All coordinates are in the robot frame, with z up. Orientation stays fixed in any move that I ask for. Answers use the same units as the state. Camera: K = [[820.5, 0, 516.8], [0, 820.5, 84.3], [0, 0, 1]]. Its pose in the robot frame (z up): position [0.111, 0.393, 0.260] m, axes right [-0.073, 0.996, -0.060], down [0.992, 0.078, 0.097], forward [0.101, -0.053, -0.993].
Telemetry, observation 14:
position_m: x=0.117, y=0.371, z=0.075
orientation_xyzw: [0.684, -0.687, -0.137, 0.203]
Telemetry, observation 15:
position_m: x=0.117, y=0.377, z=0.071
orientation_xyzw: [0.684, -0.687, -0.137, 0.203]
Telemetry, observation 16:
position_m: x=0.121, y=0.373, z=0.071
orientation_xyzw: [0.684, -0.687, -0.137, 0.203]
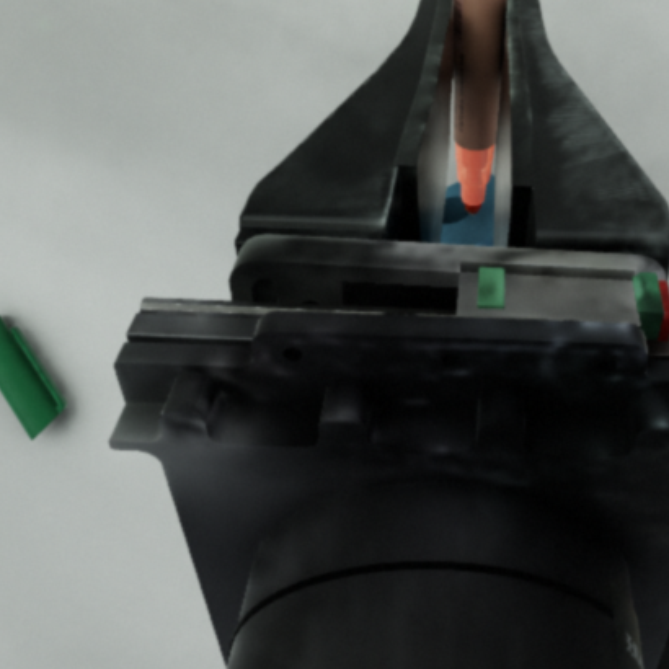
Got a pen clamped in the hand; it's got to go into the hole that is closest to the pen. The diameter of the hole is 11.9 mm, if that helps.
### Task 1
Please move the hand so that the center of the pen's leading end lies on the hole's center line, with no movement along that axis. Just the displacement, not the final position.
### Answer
x=0.000, y=-0.007, z=-0.003
